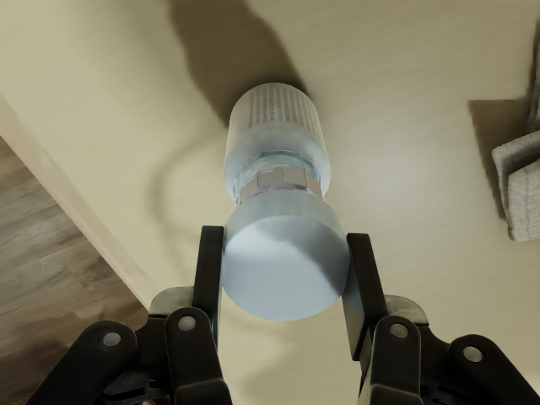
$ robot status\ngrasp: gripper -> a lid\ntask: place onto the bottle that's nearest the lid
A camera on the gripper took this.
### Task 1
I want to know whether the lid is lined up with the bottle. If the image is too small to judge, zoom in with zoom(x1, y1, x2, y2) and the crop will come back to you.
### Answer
zoom(140, 80, 390, 330)
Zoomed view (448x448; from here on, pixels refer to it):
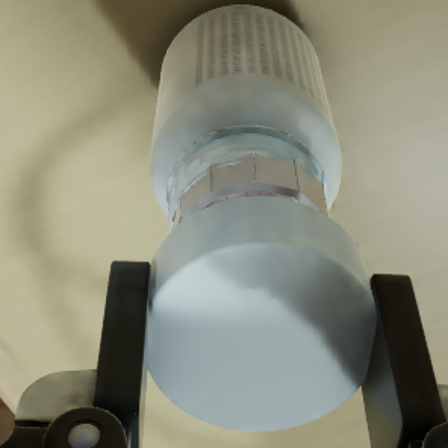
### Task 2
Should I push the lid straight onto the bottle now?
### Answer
Not yet. Swing the lid's rear end 3 degrees farther from the camera, pivoting on its leading end. Shift the lid 8.9 mm farther from the camera. Then slide it straight on.
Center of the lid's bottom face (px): (257, 292)
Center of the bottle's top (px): (253, 252)
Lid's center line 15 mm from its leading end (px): (260, 339)
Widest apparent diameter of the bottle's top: 167 px
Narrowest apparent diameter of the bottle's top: 134 px
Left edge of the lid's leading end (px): (147, 299)
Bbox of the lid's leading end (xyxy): [147, 195, 367, 377]
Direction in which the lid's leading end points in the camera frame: [-0.02, -0.50, 0.86]
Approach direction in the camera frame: [-0.02, -0.55, 0.83]
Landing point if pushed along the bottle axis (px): (252, 220)
